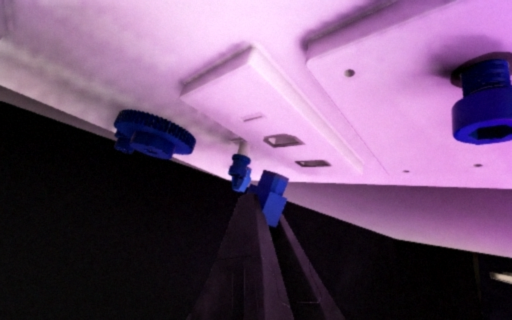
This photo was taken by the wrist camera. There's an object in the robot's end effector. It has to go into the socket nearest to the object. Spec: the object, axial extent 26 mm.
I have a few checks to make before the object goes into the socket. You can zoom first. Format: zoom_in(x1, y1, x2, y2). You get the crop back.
zoom_in(230, 110, 340, 220)
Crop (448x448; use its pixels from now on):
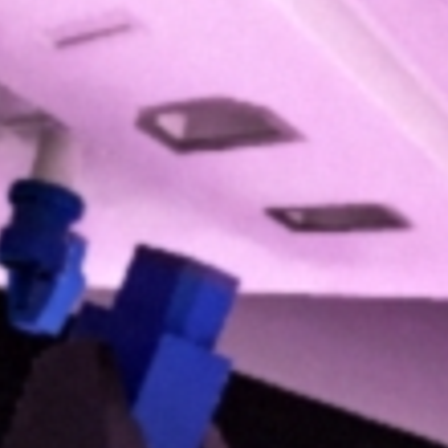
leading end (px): [183, 259]
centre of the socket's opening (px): [209, 126]
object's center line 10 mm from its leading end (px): [156, 326]
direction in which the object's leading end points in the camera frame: [0.39, -0.92, 0.11]
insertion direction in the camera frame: [0.23, -0.93, 0.29]
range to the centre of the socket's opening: 12.7 cm
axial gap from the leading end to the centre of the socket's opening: 19.5 mm
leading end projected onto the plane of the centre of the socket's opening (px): [210, 131]

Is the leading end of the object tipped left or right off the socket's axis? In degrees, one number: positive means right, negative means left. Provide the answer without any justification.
10

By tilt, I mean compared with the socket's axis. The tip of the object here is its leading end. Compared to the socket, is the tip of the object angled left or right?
Right.

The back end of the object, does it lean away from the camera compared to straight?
Yes

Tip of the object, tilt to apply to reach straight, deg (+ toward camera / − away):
-9°

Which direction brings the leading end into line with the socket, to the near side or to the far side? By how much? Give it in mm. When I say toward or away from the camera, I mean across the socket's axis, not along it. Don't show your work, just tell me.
1.8 mm to the near side
